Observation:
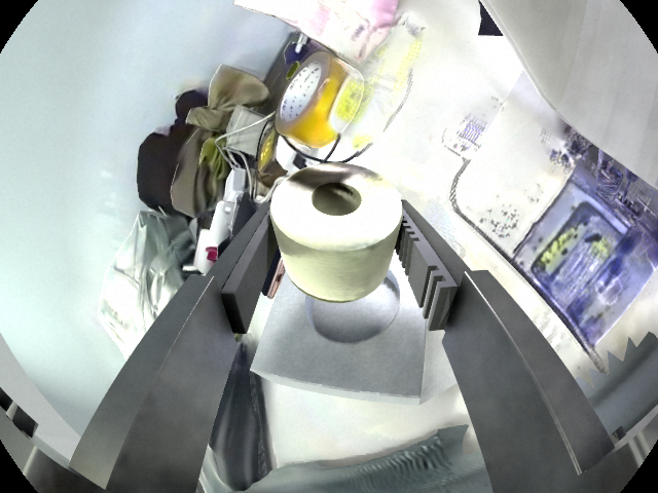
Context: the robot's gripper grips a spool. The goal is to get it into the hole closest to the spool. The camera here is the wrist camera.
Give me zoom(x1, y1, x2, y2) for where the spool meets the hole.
zoom(200, 150, 470, 420)
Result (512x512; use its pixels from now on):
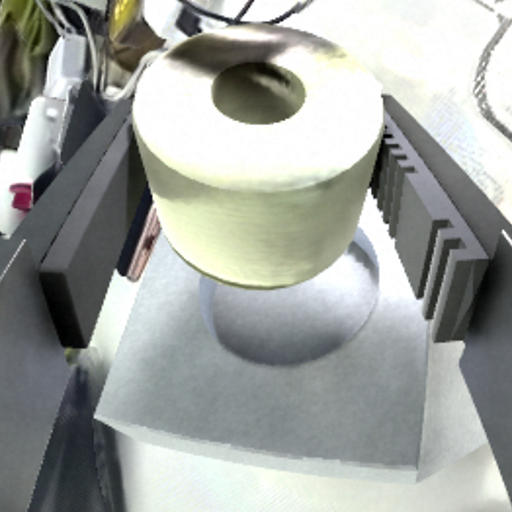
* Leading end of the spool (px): (259, 201)
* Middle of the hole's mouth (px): (285, 278)
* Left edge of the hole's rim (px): (199, 313)
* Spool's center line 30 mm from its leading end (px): (258, 91)
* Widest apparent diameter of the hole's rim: 185 px
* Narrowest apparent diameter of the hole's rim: 156 px
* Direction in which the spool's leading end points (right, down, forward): [0.02, 0.63, 0.78]
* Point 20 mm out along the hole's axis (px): (265, 231)
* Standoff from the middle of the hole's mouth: 26.8 mm
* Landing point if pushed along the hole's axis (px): (287, 267)
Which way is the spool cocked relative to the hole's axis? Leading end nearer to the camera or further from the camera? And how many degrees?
Further, 7.7°
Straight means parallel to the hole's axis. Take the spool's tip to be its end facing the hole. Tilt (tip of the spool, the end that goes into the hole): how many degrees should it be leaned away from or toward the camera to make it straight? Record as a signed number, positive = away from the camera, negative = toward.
-7.7°
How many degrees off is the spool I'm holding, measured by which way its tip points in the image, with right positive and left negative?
-13.3°
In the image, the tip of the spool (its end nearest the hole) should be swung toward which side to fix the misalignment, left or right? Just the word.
right
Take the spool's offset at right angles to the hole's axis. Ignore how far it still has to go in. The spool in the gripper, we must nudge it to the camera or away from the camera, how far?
To the camera, 2.6 mm.
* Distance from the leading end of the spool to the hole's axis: 2.9 mm
